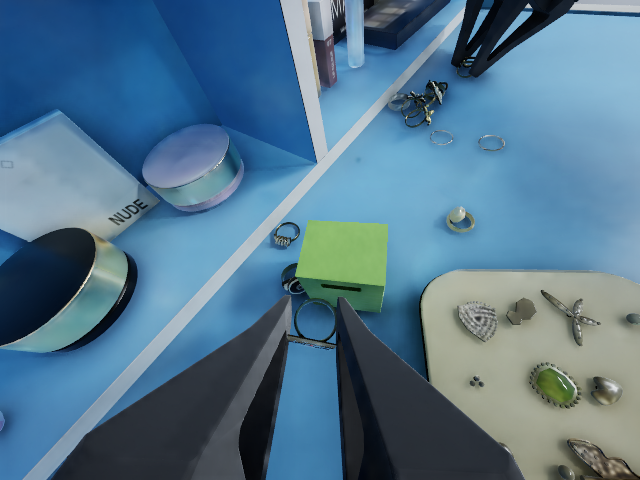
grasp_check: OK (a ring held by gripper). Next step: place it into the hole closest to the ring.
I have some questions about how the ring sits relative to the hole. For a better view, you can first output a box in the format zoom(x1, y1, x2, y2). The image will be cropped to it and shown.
zoom(260, 240, 390, 370)
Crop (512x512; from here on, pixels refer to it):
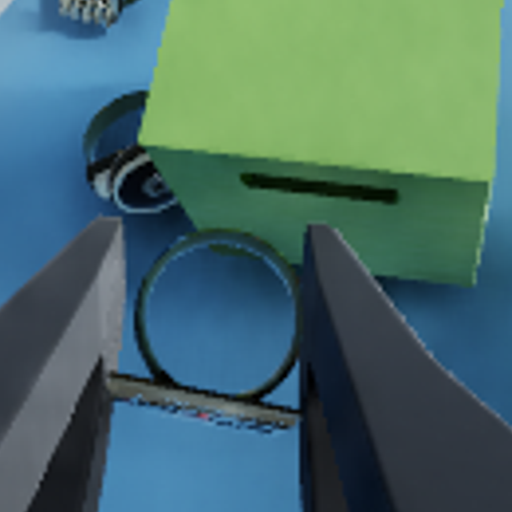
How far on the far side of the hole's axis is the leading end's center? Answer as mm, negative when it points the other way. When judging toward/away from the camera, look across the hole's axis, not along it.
-6.4
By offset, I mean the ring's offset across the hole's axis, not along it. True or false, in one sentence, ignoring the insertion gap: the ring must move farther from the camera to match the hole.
True, it must move farther from the camera.
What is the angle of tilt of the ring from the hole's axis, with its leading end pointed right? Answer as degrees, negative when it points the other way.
0
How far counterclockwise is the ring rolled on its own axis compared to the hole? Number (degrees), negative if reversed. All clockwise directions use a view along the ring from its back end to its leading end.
-14
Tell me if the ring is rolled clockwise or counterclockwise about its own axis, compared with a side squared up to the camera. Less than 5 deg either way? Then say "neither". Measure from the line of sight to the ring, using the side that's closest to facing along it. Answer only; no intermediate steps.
neither
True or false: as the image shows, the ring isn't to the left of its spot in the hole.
False
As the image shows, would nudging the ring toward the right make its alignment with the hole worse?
No
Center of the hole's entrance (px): x=318, y=188
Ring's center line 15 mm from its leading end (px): x=212, y=362
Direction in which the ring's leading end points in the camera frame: [0.18, -0.86, 0.48]
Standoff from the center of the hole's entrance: 9.1 mm
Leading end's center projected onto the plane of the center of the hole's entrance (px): x=248, y=159
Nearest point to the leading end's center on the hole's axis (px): x=309, y=258
